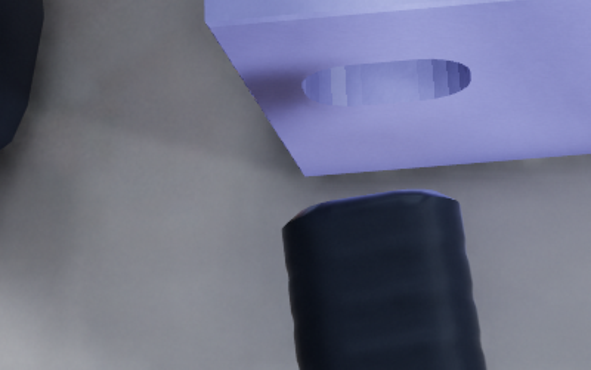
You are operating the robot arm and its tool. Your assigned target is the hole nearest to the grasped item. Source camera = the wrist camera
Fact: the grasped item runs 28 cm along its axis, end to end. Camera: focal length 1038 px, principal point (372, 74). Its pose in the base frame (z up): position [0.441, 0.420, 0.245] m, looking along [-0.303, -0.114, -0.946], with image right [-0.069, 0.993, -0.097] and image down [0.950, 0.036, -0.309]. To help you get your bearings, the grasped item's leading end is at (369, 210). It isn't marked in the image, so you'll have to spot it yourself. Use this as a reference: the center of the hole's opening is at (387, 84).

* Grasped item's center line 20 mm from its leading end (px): (387, 334)
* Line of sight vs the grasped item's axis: 74.8°
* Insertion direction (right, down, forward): [-0.06, -0.95, 0.32]
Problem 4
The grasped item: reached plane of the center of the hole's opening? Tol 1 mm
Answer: No
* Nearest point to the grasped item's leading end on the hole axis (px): (396, 218)
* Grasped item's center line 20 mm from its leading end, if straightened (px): (377, 336)
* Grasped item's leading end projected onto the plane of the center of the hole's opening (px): (360, 70)
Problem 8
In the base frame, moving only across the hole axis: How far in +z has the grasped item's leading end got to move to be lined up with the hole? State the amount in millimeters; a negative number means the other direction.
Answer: -9.0
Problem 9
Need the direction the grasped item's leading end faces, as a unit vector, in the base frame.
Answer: [-0.97, -0.22, -0.07]
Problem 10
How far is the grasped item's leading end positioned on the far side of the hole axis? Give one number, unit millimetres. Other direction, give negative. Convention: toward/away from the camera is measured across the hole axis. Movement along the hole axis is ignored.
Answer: -8.7
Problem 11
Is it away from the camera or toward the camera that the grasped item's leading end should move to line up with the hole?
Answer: Away
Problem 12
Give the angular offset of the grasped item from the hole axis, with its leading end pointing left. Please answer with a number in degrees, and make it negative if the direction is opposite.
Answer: 4.6
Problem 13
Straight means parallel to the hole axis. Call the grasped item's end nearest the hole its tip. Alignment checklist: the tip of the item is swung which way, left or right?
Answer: left
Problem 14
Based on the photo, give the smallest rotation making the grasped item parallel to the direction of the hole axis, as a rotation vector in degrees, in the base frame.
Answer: [-1, 4, -5]
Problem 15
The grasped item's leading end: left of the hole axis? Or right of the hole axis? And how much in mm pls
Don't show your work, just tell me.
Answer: Left, 4.4 mm
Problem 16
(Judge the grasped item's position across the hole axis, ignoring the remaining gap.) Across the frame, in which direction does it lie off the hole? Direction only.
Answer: left
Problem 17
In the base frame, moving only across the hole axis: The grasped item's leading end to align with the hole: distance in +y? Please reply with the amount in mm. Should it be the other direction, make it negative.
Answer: 3.7
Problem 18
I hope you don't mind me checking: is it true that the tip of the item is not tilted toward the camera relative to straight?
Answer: Yes
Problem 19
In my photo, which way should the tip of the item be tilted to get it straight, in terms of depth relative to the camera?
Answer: Toward the camera
